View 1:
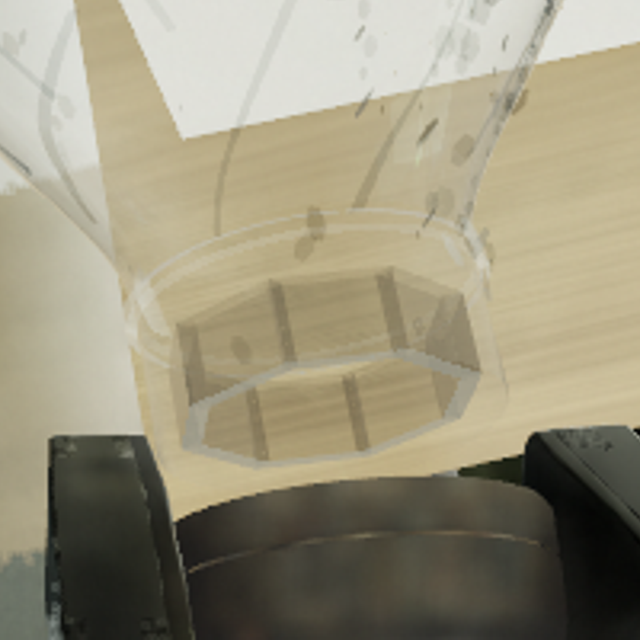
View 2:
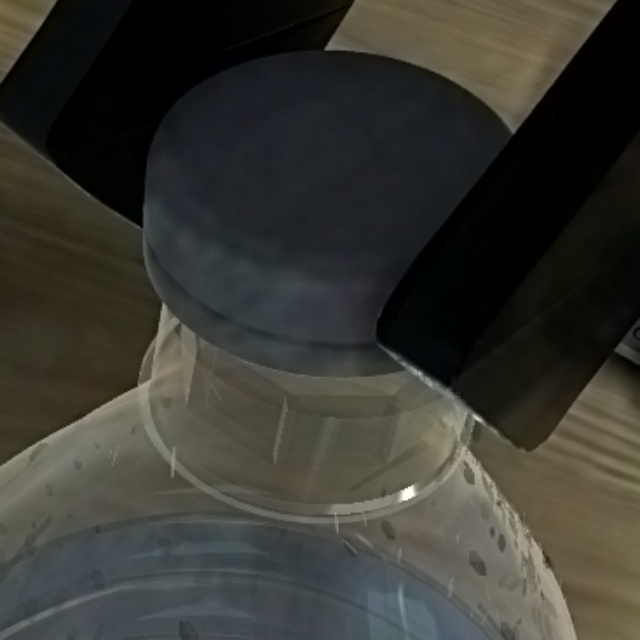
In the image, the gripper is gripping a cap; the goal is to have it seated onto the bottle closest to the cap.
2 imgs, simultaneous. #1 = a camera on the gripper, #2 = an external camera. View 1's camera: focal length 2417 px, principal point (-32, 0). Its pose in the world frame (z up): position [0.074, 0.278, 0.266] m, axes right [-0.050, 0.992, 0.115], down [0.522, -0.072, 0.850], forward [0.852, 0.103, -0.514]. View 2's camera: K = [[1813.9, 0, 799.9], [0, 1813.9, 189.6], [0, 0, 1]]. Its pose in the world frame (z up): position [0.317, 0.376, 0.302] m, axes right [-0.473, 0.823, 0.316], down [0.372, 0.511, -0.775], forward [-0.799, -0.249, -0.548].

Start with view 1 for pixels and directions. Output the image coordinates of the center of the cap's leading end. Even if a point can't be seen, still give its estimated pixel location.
(351, 525)
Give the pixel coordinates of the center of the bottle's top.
(329, 412)
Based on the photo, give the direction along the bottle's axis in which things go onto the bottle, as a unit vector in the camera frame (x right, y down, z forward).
[-0.12, -0.85, 0.51]
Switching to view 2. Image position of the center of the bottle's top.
(329, 315)
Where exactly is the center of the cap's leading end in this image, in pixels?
(336, 251)
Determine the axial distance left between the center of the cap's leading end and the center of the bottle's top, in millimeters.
7
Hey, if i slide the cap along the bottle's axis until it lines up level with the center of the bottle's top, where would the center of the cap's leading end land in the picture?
(319, 326)
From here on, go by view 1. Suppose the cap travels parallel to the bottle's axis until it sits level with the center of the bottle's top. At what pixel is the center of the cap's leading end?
(329, 420)
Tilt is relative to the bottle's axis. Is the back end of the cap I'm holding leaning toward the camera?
No.
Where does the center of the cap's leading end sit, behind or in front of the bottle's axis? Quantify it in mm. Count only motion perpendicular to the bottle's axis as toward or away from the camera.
2 mm behind
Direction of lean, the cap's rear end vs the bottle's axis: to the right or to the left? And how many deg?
4 degrees left
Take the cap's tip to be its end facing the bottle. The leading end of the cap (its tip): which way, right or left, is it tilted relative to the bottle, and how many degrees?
Right, 4°
